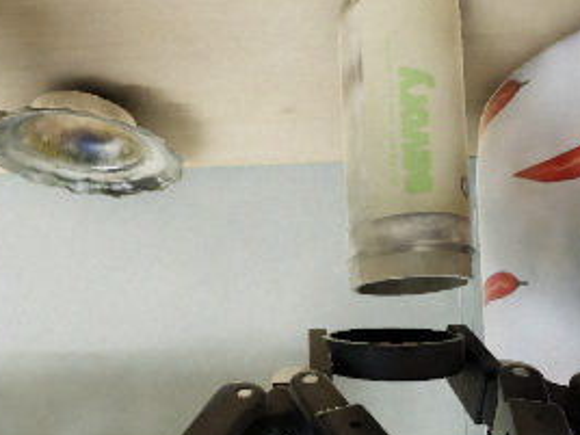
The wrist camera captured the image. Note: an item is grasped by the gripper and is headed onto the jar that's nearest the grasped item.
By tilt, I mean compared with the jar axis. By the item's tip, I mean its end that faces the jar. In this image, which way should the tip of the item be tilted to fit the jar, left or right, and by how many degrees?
Left, 3 degrees

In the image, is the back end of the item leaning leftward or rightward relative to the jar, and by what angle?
Leftward, 3°

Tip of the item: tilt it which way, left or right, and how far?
3° to the left

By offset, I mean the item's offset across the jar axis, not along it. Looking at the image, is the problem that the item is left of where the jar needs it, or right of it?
It's left of it.

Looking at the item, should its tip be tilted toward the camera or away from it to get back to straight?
away

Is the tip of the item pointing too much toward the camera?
Yes
